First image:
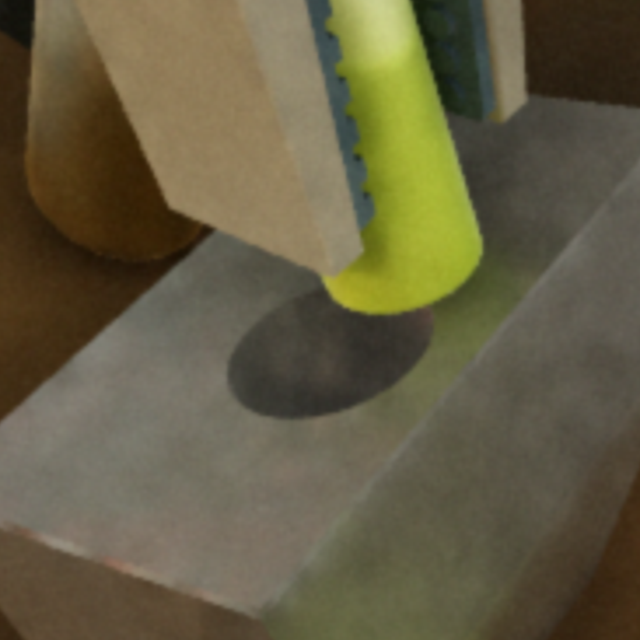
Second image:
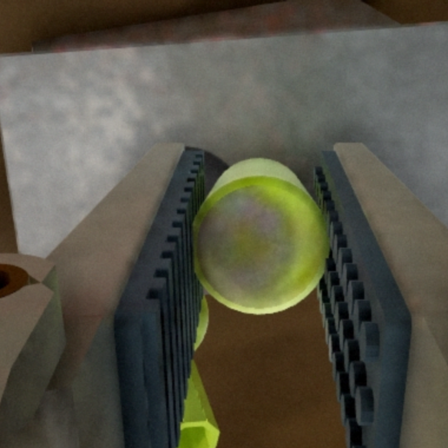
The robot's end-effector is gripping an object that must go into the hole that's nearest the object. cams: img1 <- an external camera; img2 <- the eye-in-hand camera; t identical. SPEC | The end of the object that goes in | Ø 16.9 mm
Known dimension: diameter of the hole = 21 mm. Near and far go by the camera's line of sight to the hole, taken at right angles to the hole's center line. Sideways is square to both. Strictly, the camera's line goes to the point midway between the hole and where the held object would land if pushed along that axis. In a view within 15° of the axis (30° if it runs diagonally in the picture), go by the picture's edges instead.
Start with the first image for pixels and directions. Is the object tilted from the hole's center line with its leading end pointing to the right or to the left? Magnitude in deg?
0°
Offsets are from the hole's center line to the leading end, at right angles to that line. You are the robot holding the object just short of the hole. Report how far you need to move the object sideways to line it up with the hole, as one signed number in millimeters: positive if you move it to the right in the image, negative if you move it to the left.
-10 mm
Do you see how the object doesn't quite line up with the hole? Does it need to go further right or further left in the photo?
It needs to go further left.
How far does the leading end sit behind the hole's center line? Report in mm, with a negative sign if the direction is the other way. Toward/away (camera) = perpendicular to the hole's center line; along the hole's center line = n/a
8
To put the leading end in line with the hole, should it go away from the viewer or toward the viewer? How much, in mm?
Toward, 8 mm
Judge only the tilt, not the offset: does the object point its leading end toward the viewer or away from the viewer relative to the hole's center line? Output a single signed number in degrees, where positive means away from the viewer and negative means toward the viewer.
1
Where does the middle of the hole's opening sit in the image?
(330,346)
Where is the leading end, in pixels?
(406,266)
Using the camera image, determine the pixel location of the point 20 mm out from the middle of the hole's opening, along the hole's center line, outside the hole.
(258,177)
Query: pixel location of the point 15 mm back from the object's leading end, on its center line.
(362,145)
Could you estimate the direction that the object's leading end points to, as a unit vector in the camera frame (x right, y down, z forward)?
[0.16, 0.72, 0.67]
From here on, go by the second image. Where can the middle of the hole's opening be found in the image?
(184,208)
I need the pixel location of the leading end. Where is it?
(258,206)
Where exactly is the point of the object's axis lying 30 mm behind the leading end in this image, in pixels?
(259,238)
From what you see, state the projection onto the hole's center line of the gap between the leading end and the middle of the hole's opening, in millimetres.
0 mm
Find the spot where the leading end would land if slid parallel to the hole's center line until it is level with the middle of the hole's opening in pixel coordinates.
(258,206)
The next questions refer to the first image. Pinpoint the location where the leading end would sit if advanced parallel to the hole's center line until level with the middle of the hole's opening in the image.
(407,270)
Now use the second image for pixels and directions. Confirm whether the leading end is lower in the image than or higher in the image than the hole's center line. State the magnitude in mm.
0 mm
